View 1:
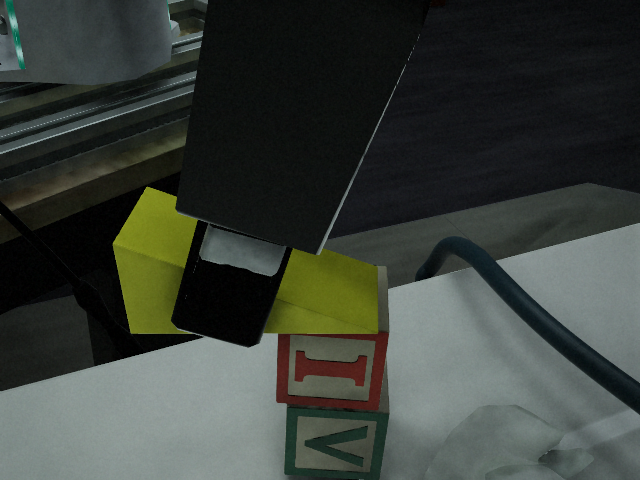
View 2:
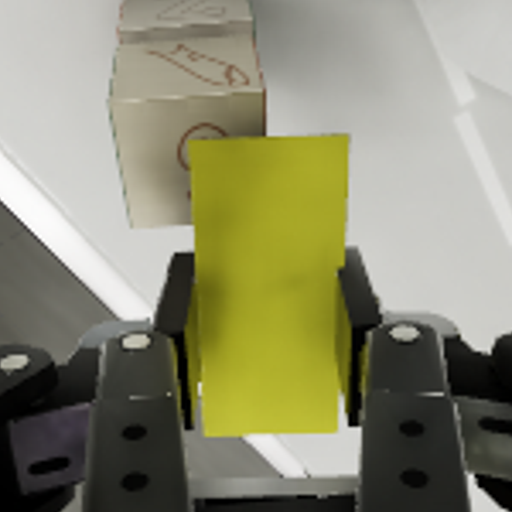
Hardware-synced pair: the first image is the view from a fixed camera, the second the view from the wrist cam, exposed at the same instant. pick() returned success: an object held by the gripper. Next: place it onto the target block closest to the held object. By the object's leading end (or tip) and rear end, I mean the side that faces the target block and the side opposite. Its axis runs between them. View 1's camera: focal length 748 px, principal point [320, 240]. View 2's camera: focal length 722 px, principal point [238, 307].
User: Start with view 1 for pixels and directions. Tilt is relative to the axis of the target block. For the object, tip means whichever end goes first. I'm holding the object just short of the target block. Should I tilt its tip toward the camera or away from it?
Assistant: Away from the camera.
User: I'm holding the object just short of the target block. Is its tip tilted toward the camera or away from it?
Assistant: Toward the camera.
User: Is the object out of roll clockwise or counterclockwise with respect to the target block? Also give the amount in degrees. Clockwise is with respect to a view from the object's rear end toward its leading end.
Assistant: clockwise, 1.2°
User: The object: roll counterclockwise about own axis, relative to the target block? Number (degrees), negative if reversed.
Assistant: -1.2
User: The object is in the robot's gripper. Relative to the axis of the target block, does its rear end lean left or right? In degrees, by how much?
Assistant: left, 6.3°
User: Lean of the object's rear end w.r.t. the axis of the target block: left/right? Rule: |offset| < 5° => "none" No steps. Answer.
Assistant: left
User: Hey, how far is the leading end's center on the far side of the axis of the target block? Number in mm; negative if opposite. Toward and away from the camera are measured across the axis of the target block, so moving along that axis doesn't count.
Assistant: -13.2
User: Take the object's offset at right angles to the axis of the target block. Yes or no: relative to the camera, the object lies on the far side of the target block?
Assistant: No
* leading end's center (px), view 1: [260, 299]
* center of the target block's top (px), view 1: [335, 292]
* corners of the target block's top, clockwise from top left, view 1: [287, 257], [387, 264], [390, 333], [277, 324]
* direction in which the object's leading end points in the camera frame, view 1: [0.05, 0.86, 0.50]
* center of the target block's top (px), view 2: [193, 165]
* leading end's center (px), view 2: [268, 256]
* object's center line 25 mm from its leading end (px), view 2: [273, 346]
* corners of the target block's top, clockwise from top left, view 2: [105, 102], [267, 89], [271, 219], [128, 231]
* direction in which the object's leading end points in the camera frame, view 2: [-0.01, -0.74, 0.68]
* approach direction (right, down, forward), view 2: [-0.07, -0.65, 0.76]
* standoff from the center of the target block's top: 6.9 mm
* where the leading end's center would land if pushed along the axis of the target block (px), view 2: [265, 237]
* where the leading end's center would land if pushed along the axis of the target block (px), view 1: [260, 319]
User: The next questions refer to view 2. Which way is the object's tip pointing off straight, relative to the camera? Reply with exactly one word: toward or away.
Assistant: toward
